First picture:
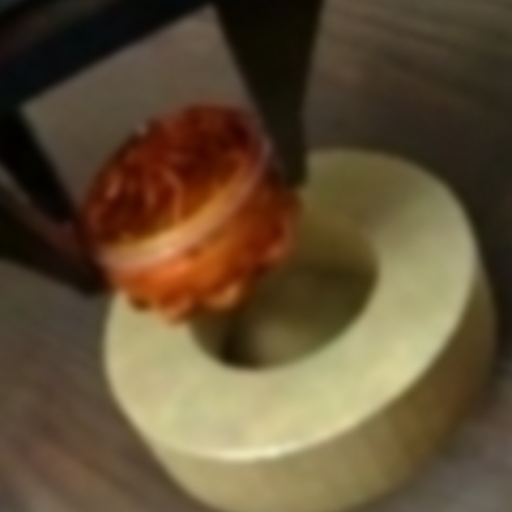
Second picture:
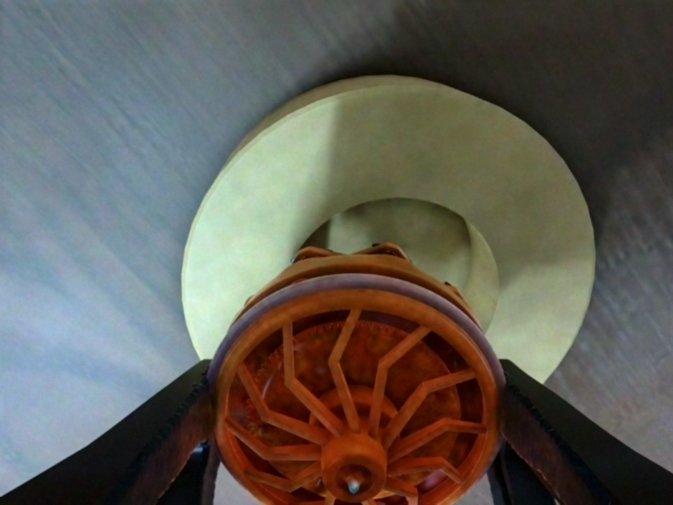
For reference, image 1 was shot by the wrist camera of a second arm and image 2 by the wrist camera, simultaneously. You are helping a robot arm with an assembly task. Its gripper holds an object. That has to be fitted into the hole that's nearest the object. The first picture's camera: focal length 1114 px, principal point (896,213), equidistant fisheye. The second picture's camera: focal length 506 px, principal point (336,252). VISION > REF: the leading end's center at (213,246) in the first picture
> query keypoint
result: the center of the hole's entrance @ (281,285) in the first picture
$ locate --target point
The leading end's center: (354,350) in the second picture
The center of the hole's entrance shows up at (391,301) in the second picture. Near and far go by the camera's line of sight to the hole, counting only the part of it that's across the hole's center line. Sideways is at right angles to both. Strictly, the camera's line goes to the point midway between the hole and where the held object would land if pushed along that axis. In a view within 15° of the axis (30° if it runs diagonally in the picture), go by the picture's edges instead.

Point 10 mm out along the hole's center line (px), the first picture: (267,257)
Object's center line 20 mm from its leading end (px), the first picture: (175,184)
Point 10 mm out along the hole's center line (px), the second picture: (398,322)
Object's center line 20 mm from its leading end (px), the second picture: (354,410)
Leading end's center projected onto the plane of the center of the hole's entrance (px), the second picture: (347,303)
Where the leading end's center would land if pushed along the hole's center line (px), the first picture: (242,303)

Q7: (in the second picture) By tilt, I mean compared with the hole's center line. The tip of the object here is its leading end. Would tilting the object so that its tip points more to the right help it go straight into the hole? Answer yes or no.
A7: no

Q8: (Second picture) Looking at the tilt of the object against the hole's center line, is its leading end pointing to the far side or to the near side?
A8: Far side

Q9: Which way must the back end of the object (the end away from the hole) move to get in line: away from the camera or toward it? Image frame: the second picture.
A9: Away from the camera

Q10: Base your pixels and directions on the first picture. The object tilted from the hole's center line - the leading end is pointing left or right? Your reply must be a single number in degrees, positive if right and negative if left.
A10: 5

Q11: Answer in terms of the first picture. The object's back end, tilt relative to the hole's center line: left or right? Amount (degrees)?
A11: 5° left
